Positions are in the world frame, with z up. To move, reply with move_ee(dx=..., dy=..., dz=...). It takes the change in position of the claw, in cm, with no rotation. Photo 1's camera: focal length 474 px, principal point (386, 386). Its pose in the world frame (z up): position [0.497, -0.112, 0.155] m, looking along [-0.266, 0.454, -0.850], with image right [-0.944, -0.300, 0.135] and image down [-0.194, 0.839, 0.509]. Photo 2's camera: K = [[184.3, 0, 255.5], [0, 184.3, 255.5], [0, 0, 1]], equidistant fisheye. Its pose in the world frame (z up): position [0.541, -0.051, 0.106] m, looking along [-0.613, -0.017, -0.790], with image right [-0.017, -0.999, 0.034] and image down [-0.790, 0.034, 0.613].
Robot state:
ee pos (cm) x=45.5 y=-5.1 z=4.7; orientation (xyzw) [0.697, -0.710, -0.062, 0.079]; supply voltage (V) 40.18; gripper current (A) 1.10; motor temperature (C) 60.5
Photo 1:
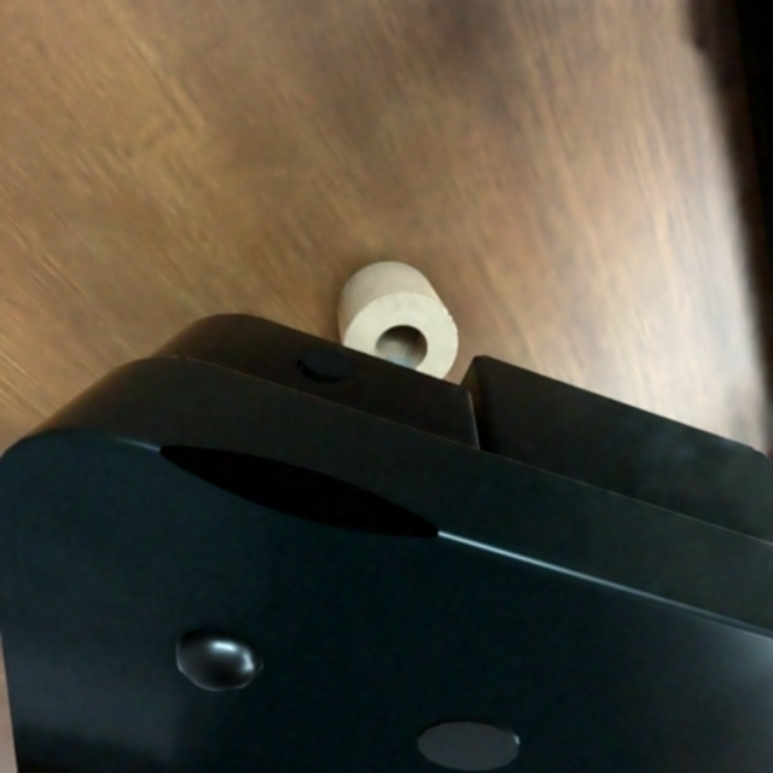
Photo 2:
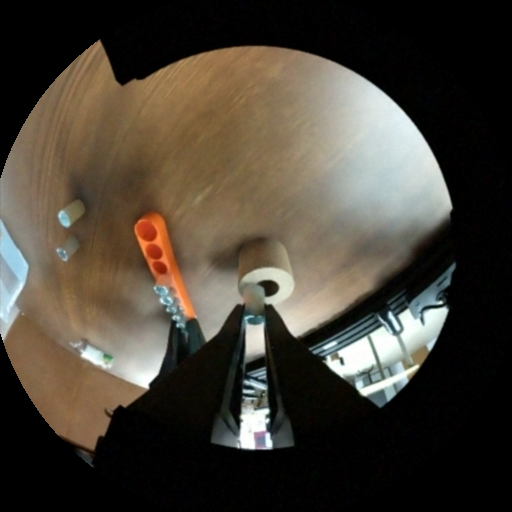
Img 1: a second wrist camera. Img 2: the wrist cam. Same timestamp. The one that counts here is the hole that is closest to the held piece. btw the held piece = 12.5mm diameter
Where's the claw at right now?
x=45.5 y=-5.1 z=4.7
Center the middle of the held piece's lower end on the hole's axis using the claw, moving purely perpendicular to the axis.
move_ee(dx=0.0, dy=-0.8, dz=0.0)
